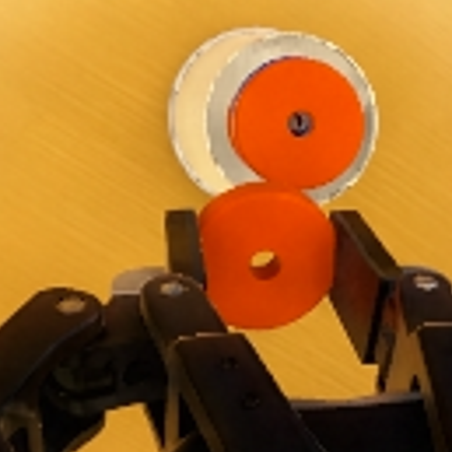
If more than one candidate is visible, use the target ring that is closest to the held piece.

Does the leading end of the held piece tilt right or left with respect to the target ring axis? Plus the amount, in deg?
Left, 4 deg

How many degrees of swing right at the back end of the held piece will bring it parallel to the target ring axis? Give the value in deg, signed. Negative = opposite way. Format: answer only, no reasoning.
-4

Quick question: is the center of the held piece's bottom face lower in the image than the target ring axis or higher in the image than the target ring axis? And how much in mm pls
Lower, 31.1 mm

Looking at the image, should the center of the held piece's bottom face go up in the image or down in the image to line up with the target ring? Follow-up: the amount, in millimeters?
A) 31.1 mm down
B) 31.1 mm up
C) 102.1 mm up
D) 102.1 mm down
B

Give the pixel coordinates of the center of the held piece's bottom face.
x=258, y=249

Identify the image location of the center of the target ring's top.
x=301, y=124

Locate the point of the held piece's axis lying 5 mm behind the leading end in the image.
x=261, y=257

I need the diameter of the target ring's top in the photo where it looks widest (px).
133 px

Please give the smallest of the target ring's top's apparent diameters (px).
128 px

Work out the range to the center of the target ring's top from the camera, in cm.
19.4 cm

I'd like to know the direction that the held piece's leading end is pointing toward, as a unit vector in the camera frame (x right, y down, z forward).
[-0.02, -0.31, 0.95]

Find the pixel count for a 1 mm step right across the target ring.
3.5

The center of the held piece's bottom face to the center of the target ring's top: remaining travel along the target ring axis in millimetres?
Unclear when looking along the axis: roughly 5 to 26 mm. A look from the side would help.

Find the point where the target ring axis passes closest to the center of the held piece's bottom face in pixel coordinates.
x=314, y=125

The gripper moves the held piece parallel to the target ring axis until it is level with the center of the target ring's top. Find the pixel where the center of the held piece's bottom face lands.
x=251, y=235
